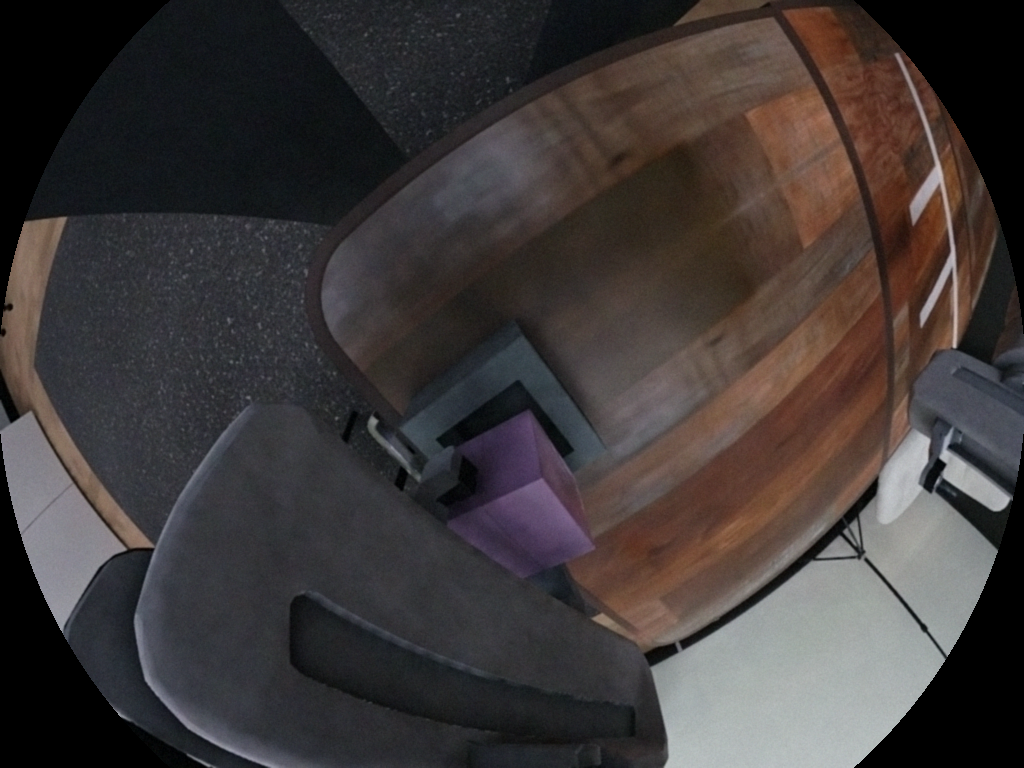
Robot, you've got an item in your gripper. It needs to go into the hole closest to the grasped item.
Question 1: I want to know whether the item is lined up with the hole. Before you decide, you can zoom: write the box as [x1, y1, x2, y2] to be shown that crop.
[420, 330, 660, 570]
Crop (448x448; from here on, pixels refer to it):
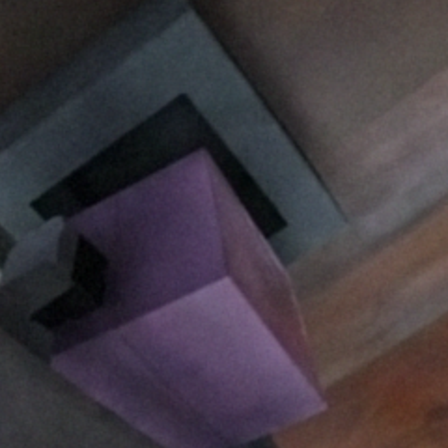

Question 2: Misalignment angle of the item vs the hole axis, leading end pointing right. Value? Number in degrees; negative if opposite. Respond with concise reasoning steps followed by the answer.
Leading end at (168, 256)
30 mm back along its center line: (173, 334)
If it were straight, that would be at (180, 327)
The difference has a component of 7.3 px left
At about 4.3 px/mm, that's 7.3 / 4.3 = 1.7 mm
Its back end leans asin(1.7 / 30) = 3° that way, so its leading end points right
=> 3

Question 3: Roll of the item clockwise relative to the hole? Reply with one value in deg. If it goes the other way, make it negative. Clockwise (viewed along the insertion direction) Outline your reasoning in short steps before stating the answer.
Across its leading end, its midline runs from (91, 292) to (249, 215)
Matched to the hole, that would run from (97, 297) to (245, 209)
So it's rolled about 6° clockwise
=> 6

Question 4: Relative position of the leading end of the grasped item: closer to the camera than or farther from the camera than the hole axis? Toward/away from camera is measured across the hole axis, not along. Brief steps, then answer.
Leading end at (168, 256), hole at (162, 216)
Gap along the axis ≈ 4.7 mm
Pushed straight in, it lands at (166, 246)
Its miss has a component of 30.5 px farther from the camera
Scale that way ≈ 3.08 px/mm
Offset = 30.5 / 3.08 = 9.9 mm
=> farther

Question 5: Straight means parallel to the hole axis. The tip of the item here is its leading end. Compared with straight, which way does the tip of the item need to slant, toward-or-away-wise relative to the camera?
Away from the camera

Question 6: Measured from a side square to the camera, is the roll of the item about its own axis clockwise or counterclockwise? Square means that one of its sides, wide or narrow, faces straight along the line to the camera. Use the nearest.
counterclockwise

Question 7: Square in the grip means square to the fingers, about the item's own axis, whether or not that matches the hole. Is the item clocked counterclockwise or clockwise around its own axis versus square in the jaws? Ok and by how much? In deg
clockwise, 8°

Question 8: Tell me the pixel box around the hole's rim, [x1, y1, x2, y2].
[28, 91, 289, 318]

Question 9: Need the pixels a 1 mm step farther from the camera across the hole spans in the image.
3.2

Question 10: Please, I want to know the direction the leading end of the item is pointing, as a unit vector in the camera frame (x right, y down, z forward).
[-0.05, -0.42, 0.91]

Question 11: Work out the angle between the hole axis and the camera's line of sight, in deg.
31°

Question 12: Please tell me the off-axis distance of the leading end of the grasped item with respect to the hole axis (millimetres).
9.9 mm
